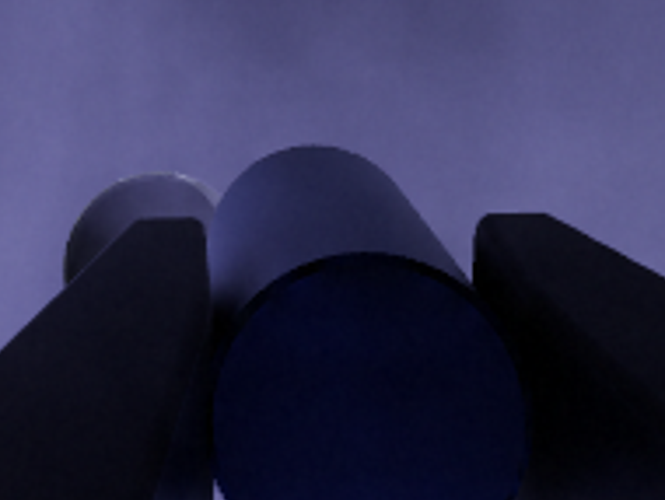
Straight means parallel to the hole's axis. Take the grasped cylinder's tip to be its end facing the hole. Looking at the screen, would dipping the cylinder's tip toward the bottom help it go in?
Yes
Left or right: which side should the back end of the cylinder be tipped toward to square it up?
Right
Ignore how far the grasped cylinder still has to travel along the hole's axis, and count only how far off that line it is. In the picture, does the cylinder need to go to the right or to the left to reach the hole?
It needs to go to the left.
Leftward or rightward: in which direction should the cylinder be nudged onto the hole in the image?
Leftward
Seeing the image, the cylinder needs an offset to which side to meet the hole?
The left
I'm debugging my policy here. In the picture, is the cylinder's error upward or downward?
Upward
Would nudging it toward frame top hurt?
Yes
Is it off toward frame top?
Yes
